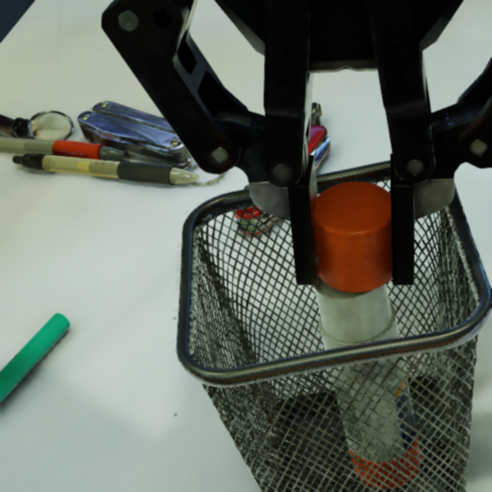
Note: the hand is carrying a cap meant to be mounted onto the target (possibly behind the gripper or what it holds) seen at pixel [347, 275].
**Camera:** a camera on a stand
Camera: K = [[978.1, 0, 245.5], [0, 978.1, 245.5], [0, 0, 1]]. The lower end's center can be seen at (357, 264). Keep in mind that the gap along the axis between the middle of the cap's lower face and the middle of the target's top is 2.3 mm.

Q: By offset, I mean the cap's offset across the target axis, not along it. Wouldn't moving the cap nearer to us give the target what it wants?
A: Yes
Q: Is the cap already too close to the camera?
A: No
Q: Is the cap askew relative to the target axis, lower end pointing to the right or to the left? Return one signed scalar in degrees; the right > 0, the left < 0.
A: -5.8
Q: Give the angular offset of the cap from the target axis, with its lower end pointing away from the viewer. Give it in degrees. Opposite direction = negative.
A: 4.1
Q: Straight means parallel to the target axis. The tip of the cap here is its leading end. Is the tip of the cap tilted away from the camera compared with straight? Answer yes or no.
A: yes
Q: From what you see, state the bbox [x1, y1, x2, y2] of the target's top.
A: [312, 252, 383, 299]
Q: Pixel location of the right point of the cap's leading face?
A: (397, 258)
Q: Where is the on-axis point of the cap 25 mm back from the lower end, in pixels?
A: (353, 206)
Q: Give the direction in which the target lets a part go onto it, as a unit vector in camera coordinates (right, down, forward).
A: [0.22, 0.77, 0.60]
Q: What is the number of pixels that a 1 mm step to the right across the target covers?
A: 3.0
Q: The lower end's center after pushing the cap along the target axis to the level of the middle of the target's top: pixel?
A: (358, 269)
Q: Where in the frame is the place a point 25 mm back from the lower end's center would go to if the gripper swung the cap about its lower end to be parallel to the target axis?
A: (345, 204)
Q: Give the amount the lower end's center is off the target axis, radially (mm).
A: 4.4 mm
